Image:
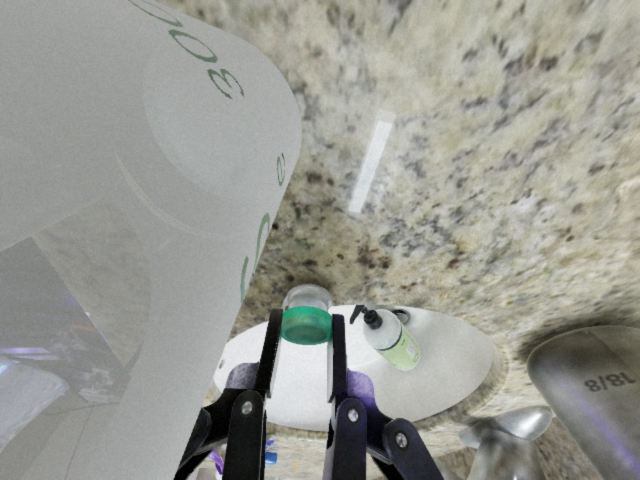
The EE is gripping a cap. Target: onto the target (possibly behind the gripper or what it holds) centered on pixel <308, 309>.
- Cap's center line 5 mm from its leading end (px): (306, 327)
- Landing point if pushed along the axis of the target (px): (308, 302)
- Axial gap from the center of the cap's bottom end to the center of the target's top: 12.4 mm
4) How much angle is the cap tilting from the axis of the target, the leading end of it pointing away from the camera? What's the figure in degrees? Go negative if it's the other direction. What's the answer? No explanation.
-6.6
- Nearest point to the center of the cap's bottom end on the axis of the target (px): (306, 326)
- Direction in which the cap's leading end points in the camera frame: [0.03, -0.68, 0.73]
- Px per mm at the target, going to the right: 1.5
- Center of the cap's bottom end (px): (307, 319)
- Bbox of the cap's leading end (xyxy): [281, 305, 333, 331]
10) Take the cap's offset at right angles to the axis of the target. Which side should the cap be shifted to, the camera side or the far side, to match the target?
The far side, 7.3 mm.
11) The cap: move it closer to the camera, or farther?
Farther
